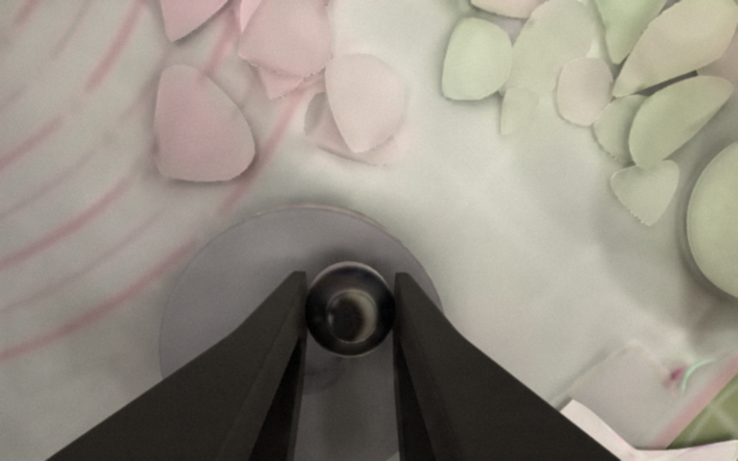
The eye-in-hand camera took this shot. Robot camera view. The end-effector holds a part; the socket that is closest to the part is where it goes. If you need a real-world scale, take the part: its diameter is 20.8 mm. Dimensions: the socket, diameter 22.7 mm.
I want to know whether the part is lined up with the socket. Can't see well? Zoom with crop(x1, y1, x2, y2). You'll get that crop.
crop(170, 130, 490, 450)
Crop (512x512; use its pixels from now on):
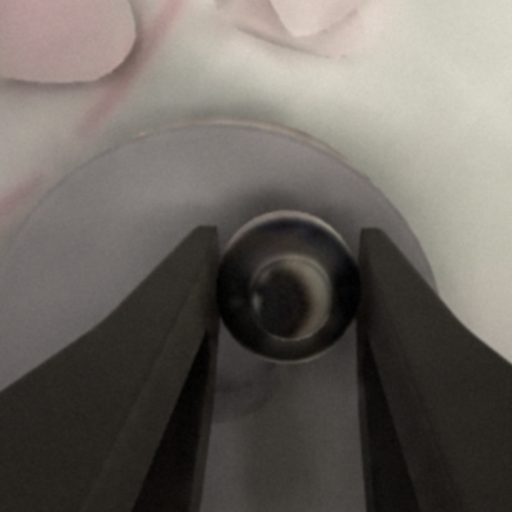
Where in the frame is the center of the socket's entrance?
[217, 354]
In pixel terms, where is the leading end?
[286, 279]
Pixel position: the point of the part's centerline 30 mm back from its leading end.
[290, 298]
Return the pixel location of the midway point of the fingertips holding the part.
[289, 260]
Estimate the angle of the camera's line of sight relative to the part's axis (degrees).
4 degrees
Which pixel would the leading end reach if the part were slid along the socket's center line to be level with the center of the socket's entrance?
[285, 272]
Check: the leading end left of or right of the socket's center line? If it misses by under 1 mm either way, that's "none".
Right
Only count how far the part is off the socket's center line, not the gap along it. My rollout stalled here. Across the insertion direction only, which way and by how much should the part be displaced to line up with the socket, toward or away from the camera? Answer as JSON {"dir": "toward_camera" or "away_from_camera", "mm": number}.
{"dir": "away_from_camera", "mm": 14.1}
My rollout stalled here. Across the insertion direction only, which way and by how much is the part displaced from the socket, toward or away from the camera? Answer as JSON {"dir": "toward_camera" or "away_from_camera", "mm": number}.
{"dir": "toward_camera", "mm": 14.1}
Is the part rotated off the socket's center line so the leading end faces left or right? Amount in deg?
Right, 1 degree
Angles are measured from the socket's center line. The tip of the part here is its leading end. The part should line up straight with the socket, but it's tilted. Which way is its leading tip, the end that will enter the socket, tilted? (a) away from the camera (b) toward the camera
a
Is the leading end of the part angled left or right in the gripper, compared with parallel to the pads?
Left
